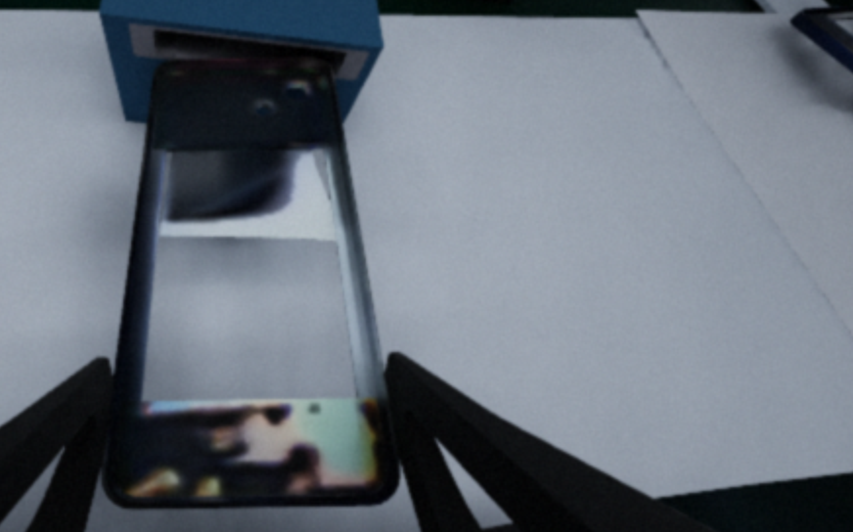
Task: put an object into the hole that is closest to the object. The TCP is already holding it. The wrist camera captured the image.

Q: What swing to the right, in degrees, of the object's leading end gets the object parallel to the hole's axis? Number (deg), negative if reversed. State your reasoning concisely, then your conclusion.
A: Leading end at (243, 64)
50 mm back along its center line: (244, 152)
If it were straight, that would be at (241, 159)
The difference has a component of 3.6 px to the right
At about 2.56 px/mm, that's 3.6 / 2.56 = 1.4 mm
Its tail end leans asin(1.4 / 50) = 2° that way, so its leading end points to the left
Answer: 2
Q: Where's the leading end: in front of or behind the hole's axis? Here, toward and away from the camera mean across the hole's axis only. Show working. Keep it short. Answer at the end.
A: Leading end at (243, 64), hole at (250, 53)
Gap along the axis ≈ 2.2 mm
Pushed straight in, it lands at (243, 61)
Its miss has a component of 7.3 px away from the viewer
Scale that way ≈ 1.92 px/mm
Offset = 7.3 / 1.92 = 3.8 mm
Answer: Behind
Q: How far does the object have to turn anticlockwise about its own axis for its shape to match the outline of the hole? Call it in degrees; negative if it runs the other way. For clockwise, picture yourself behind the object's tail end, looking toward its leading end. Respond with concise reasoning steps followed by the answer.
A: Across its leading end, its midline runs from (165, 66) to (320, 63)
Matched to the hole, that would run from (164, 57) to (318, 72)
So it's rolled about 7° anticlockwise
Answer: -7
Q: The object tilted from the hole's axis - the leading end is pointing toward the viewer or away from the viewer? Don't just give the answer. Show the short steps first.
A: Leading end at (243, 64)
50 mm back along its center line: (244, 152)
If it were straight, that would be at (241, 159)
The difference has a component of 6.7 px toward the viewer
At about 1.56 px/mm, that's 6.7 / 1.56 = 4.3 mm
Its tail end leans asin(4.3 / 50) = 5° that way, so its leading end points away from the viewer
Answer: Away
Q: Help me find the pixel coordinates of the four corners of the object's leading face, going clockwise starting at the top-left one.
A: (164, 59), (322, 56), (319, 70), (167, 73)
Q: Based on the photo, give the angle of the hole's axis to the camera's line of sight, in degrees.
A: 41
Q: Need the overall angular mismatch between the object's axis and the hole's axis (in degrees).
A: 5
